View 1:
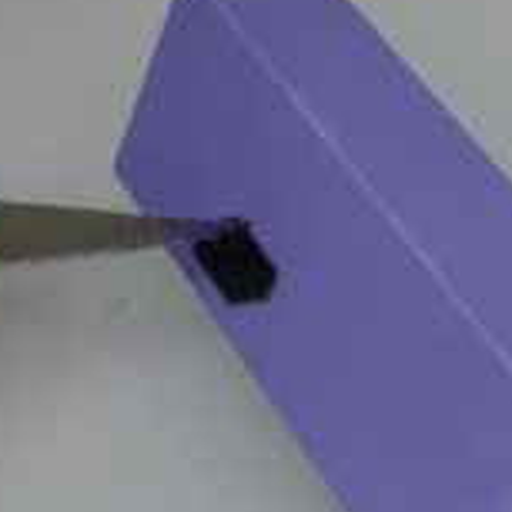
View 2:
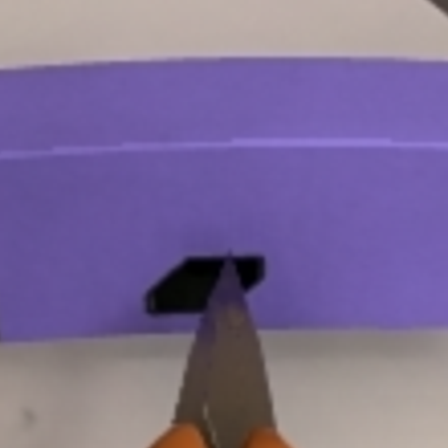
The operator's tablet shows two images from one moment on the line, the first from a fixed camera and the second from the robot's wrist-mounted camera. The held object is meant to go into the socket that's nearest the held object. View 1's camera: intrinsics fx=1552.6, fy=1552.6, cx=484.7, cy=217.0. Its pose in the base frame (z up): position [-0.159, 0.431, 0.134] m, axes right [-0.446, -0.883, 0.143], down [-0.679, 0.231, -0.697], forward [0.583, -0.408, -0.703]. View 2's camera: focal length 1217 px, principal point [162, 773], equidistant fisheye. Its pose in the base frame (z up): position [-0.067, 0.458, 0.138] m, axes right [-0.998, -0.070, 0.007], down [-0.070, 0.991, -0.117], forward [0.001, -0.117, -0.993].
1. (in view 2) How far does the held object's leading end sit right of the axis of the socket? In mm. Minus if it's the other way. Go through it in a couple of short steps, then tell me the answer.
Leading end at [227, 252], socket at [204, 285]
Gap along the axis ≈ 1.7 mm
Pushed straight in, it lands at [226, 242]
Its miss has a component of 27.0 px right
Scale that way ≈ 9.85 px/mm
Offset = 27.0 / 9.85 = 2.7 mm
=> 2.7

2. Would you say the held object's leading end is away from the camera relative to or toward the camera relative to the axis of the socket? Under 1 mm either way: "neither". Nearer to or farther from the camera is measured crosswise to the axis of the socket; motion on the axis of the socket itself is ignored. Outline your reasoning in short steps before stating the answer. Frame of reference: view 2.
View 2: leading end at [227, 252], socket at [204, 285]
View 1: leading end at [249, 229], socket at [233, 261]
Let g be the gap along the axis, d the offset away from view 2's camera, and s the offset to the right in view 2
s ≈ 2.7 mm
In view 2 it looks -3.1 mm out along the axis: 0.66 g + 0.75 d - 0.01 s = -3.1
In view 1 it looks -2.7 mm across the axis (down is positive): 0.79 d + 0.62 s = -2.7
Solving: g = 1.6 mm, d = -5.5 mm
=> Toward

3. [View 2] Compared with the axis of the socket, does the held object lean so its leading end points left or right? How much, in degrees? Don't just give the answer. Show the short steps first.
Leading end at [227, 252]
20 mm back along its center line: [224, 396]
If it were straight, that would be at [247, 395]
The difference has a component of 23.1 px left
At about 11.28 px/mm, that's 23.1 / 11.28 = 2.0 mm
Its back end leans asin(2.0 / 20) = 6° that way, so its leading end points right
=> Right, 6°
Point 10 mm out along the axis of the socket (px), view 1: [139, 271]
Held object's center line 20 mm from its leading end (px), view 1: [35, 233]
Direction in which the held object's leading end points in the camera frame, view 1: [0.78, -0.01, 0.62]
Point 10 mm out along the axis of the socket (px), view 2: [212, 351]
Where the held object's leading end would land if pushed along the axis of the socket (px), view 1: [265, 228]

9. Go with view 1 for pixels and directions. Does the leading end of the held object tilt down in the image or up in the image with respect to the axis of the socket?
Down

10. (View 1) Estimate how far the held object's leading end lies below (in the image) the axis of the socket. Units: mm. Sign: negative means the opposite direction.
-2.8

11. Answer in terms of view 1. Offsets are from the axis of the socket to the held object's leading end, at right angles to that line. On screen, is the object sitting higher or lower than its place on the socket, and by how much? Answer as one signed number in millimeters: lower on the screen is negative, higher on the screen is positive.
+2.8 mm
